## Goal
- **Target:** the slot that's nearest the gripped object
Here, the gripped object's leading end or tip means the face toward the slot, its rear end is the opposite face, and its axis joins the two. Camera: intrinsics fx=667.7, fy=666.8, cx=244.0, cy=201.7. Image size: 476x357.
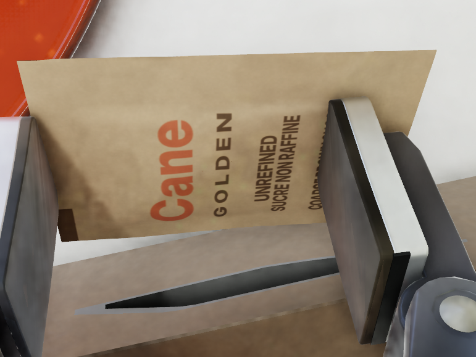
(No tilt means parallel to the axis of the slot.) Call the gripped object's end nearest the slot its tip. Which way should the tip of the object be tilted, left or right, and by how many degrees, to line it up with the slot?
Right, 10 degrees

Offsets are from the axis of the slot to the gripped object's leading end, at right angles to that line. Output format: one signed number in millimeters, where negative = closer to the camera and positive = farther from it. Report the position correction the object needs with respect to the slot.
-1

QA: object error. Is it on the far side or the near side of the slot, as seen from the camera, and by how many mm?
Far side, 1 mm

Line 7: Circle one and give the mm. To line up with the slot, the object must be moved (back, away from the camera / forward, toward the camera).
Forward, toward the camera, 1 mm

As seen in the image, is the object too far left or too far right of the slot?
Too far left

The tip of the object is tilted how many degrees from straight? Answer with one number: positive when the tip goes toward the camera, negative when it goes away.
-22°

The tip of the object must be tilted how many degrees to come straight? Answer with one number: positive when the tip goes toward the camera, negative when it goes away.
+22°

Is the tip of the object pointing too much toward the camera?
No
